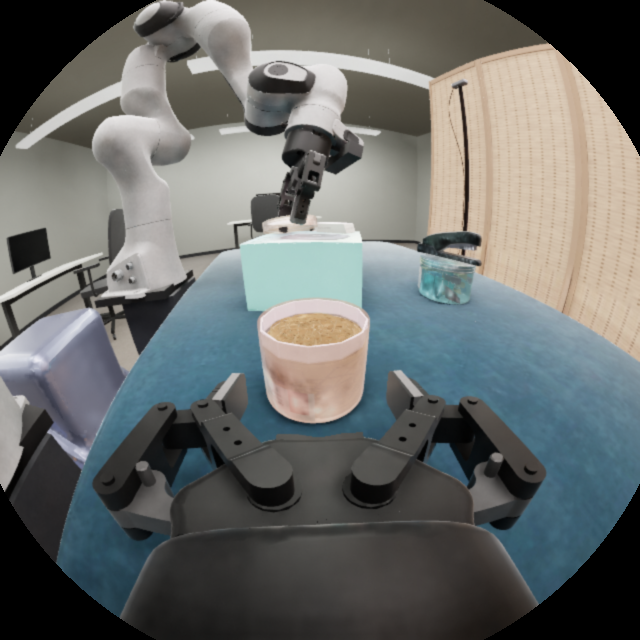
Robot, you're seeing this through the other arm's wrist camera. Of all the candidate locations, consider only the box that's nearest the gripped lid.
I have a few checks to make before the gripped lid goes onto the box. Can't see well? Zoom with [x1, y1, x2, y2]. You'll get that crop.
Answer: [140, 80, 430, 370]
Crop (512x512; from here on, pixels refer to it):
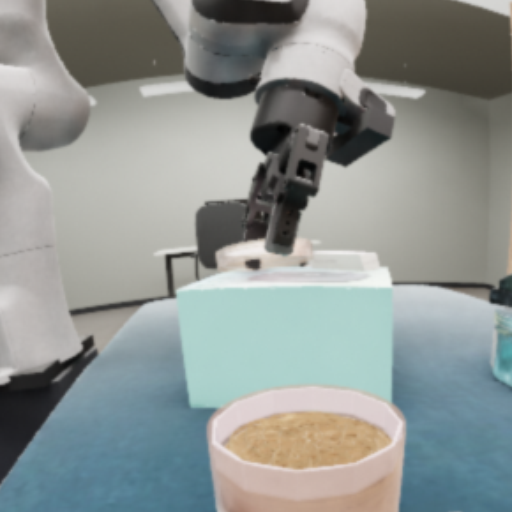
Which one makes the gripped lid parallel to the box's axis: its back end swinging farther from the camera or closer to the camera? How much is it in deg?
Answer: 11 deg closer
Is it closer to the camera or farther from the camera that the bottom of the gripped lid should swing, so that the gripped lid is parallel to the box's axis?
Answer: Farther
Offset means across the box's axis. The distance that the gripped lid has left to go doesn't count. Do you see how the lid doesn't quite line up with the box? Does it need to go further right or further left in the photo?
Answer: It needs to go further right.
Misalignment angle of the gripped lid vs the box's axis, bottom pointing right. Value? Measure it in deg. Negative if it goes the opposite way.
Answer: 4
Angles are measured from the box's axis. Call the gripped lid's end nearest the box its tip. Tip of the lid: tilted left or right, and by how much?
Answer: Right by 4°
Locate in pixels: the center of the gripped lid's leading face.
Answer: (265, 263)
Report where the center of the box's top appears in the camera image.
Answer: (297, 273)
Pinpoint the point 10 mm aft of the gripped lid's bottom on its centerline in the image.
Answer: (264, 252)
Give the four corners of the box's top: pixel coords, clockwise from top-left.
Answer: (174, 289), (238, 267), (387, 266), (393, 286)
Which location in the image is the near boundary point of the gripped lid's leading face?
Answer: (262, 257)
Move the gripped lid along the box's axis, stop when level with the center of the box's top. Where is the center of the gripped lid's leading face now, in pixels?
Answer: (266, 275)
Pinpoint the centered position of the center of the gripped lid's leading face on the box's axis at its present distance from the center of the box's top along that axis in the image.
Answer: (297, 261)
